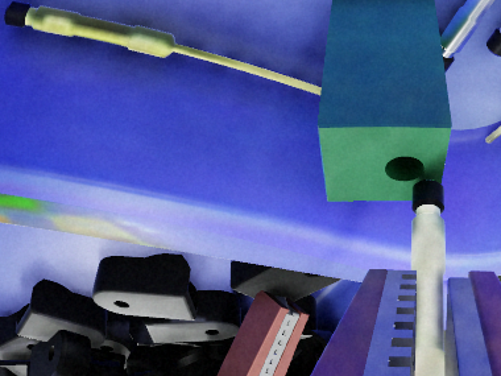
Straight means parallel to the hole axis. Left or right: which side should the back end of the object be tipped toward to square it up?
Right
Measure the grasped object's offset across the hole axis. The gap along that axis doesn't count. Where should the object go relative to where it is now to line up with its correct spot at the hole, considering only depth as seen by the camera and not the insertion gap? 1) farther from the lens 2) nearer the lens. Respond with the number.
2
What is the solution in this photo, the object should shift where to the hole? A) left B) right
A
